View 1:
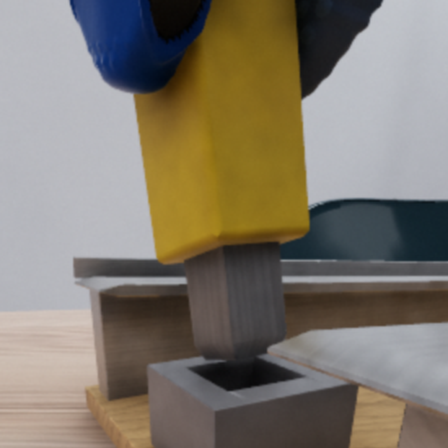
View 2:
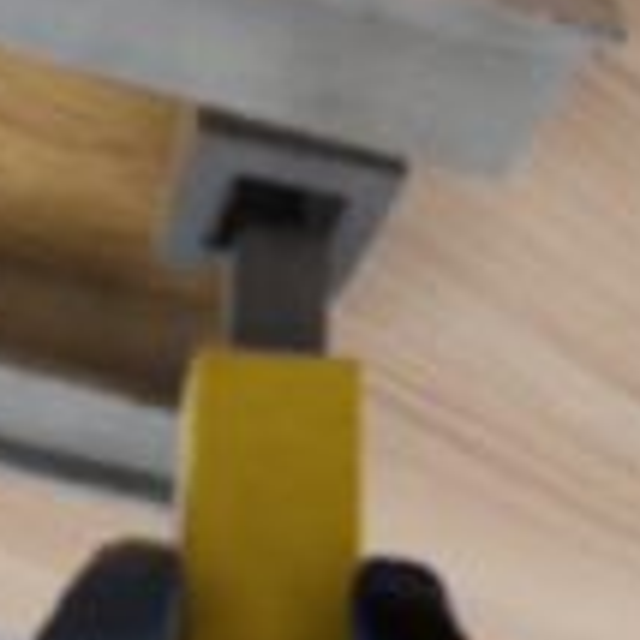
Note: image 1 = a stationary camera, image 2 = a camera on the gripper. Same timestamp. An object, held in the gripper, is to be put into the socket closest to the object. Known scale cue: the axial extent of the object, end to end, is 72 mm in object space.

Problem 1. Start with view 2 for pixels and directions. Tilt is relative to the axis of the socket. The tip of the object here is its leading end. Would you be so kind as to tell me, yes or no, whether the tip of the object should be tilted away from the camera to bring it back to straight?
Yes
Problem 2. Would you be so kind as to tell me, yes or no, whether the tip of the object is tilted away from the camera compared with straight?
No
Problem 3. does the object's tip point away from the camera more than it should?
no
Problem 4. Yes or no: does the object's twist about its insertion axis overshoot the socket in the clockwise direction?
No
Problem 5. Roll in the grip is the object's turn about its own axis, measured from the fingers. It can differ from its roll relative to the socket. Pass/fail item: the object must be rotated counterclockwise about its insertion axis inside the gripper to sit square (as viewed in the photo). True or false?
True
